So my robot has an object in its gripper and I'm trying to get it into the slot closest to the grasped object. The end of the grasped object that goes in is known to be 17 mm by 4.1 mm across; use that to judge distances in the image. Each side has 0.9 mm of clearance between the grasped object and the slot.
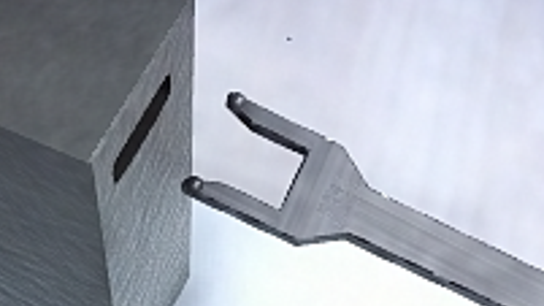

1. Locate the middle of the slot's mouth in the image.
(142, 129)
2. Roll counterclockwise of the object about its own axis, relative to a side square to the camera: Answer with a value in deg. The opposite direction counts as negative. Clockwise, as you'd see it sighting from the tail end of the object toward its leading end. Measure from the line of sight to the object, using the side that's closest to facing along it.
-25
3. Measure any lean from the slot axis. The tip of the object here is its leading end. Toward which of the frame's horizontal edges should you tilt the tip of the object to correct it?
Toward the bottom edge
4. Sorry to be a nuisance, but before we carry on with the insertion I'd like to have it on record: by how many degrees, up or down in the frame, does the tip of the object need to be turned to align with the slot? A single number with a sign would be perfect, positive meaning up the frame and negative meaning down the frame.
-3°
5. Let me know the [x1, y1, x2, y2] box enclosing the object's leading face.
[179, 85, 231, 194]
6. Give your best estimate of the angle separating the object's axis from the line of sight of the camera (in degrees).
81°
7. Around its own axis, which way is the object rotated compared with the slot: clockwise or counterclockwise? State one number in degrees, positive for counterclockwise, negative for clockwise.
9
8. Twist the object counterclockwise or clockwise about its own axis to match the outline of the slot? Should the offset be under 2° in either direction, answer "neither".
Clockwise
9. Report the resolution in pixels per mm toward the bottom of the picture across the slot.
7.1
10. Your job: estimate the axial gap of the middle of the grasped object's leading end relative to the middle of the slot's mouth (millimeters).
9.3 mm
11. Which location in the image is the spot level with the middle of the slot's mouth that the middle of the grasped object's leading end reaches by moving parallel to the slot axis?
(145, 114)
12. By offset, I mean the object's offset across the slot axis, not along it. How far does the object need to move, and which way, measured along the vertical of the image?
2.1 mm toward the bottom
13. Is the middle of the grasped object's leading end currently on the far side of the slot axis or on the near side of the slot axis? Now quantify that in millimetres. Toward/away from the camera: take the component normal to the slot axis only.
Near side, 1.1 mm
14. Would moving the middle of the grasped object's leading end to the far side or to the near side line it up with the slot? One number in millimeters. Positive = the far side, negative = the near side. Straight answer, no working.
1.1
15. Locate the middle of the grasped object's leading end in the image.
(205, 139)
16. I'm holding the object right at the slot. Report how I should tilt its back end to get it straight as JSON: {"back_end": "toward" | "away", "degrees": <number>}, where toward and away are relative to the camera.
{"back_end": "toward", "degrees": 5}
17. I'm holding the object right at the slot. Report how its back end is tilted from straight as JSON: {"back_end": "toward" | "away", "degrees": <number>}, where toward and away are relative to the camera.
{"back_end": "away", "degrees": 5}
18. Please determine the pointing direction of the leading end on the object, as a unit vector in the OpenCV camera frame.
[-0.91, -0.42, -0.06]
